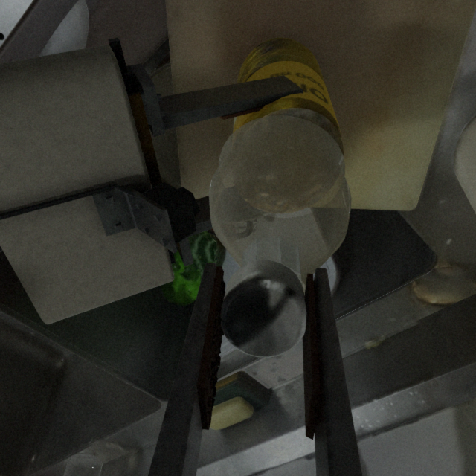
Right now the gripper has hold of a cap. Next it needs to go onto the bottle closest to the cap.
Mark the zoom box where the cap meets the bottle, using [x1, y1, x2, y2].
[220, 230, 350, 360]
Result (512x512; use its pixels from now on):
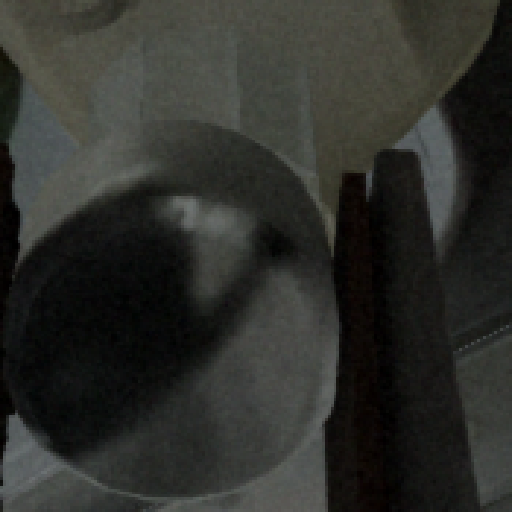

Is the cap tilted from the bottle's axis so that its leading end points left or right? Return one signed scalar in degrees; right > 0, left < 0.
+0.5

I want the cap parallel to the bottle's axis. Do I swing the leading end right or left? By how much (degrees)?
0.5 degrees left

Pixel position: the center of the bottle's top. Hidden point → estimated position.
(204, 220)

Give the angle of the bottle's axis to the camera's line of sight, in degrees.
45.7

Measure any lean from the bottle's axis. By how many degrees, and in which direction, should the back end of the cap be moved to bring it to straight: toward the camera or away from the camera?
21.9°, away from the camera

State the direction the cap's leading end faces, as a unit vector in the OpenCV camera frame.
[0.07, -0.31, 0.95]

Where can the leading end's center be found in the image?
(174, 264)

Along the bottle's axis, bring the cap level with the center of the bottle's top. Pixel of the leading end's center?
(174, 215)

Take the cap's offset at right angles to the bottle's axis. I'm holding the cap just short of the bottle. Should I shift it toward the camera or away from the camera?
I should shift it away from the camera.

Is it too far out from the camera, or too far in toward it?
Too far in toward the camera, 1 mm.

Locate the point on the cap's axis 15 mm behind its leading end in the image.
(171, 337)

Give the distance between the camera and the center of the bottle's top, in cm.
18.1 cm

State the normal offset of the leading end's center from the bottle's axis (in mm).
3

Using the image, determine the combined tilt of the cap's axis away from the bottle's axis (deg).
21.9
